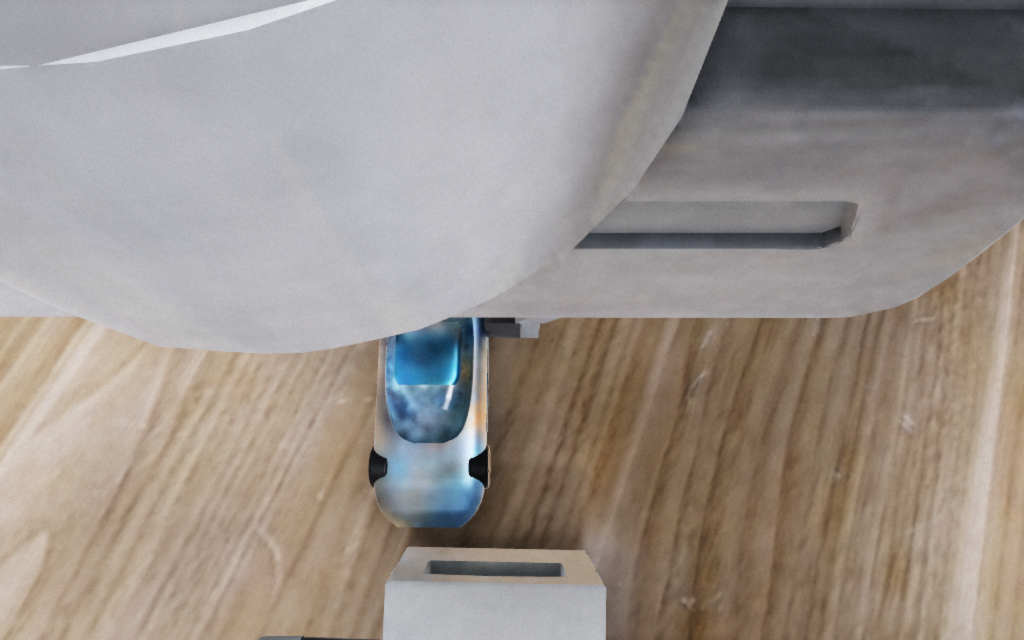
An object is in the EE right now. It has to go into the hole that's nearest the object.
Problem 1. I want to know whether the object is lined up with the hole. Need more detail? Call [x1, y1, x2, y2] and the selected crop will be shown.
[230, 190, 680, 640]
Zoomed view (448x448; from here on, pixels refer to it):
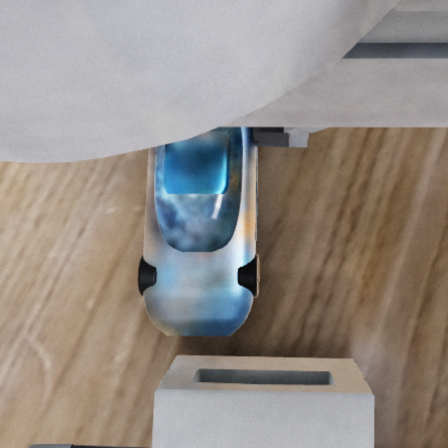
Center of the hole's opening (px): (264, 377)
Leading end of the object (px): (198, 335)
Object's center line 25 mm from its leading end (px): (201, 240)
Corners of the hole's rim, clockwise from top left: (197, 368), (330, 371), (336, 386), (191, 383)
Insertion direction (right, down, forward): [-0.03, 0.99, -0.11]
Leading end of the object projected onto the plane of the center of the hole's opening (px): (197, 358)
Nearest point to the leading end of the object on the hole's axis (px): (264, 351)
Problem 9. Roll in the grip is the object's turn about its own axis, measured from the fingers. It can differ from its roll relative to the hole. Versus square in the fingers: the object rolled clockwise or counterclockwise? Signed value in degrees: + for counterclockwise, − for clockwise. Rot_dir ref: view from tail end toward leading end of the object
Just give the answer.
-1.5
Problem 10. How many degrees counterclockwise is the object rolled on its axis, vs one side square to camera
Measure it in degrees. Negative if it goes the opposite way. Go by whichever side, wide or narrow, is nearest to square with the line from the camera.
-8.7
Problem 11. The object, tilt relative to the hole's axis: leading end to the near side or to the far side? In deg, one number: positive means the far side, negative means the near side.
-7.5
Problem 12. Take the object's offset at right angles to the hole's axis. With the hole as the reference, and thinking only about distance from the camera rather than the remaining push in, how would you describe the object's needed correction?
Closer to the camera
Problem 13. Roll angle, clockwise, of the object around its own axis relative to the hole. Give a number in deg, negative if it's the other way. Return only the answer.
3.2
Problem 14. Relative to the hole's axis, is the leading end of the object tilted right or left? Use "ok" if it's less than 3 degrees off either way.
ok
